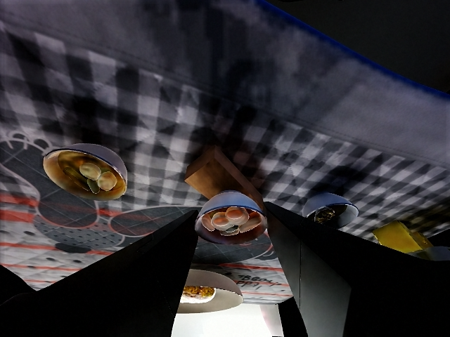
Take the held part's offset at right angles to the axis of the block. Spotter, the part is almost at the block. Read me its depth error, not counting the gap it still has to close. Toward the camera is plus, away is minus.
+3 mm
